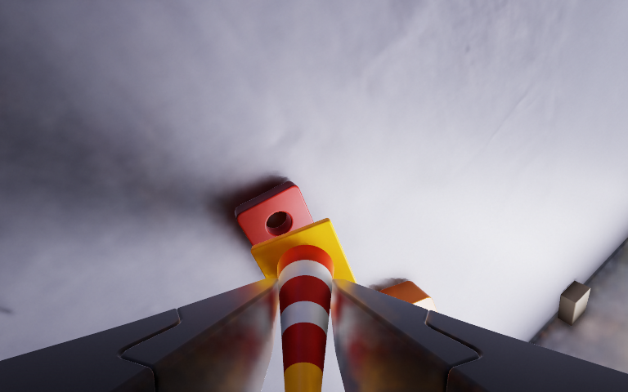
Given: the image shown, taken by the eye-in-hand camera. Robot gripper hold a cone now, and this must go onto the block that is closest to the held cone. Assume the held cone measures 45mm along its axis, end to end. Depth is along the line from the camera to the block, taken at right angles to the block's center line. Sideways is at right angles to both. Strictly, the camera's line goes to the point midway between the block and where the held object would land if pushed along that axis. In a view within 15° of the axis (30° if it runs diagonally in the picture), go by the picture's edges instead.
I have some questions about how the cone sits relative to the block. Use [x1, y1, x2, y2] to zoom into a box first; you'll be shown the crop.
[130, 12, 510, 392]
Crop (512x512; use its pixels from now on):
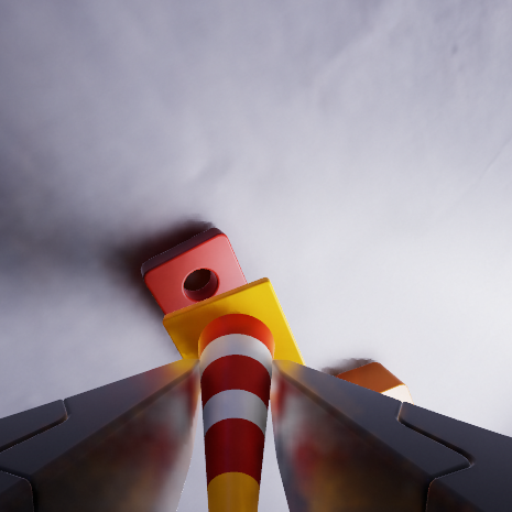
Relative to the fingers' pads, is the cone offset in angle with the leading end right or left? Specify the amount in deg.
0°
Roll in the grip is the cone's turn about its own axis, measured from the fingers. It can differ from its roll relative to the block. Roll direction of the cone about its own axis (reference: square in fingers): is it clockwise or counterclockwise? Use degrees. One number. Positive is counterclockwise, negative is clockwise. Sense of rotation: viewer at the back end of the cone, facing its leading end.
24
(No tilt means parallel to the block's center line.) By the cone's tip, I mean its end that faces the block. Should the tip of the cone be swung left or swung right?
It should be swung left.
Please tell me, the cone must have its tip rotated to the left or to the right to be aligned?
To the left.
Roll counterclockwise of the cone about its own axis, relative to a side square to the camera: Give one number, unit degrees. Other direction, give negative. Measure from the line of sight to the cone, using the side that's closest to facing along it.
24
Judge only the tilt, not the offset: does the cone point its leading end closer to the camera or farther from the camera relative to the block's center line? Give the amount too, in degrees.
Farther, 12°
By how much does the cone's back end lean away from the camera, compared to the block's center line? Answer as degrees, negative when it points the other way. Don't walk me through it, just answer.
-12
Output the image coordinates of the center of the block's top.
[214, 310]
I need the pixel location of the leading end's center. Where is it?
[236, 340]
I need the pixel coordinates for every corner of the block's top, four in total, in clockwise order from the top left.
[139, 276], [225, 230], [272, 336], [205, 379]
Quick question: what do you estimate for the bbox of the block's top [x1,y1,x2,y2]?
[139, 230, 272, 379]
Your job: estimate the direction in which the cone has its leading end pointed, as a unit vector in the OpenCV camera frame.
[-0.02, -0.32, 0.95]
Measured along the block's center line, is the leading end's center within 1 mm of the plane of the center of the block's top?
No
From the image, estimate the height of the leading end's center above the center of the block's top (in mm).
16.0 mm
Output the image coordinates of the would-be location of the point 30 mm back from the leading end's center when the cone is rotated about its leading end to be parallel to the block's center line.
[300, 439]
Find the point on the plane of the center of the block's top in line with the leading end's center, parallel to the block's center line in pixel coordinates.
[216, 309]
